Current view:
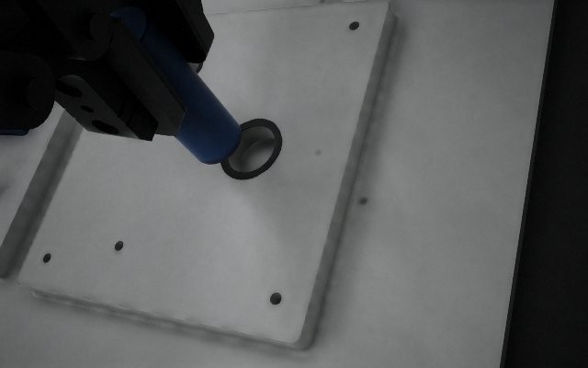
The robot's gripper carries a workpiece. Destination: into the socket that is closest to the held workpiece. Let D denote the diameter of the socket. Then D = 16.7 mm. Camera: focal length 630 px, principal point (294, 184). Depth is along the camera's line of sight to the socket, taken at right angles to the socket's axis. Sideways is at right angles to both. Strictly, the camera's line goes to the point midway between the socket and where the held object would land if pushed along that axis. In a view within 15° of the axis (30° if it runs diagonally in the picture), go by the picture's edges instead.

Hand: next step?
Tilt the workpiece's rear end 2 deg left and 3 deg away from the camera, pivoting on its leading end. Shift the workpiece 5 mm right. Then slide it straight in.
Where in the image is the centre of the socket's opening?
(250, 148)
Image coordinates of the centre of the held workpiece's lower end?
(217, 141)
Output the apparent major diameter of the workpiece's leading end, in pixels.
54 px
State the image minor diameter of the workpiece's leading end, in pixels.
40 px
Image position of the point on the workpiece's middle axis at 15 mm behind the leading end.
(193, 114)
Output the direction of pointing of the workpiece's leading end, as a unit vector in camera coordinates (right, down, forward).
[0.35, 0.44, 0.82]
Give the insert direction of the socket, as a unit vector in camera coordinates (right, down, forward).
[0.42, 0.44, 0.79]
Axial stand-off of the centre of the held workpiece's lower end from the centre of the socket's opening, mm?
12 mm
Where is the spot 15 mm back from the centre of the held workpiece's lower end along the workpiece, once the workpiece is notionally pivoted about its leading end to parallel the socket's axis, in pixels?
(190, 114)
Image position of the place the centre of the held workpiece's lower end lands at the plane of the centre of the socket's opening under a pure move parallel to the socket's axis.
(238, 160)
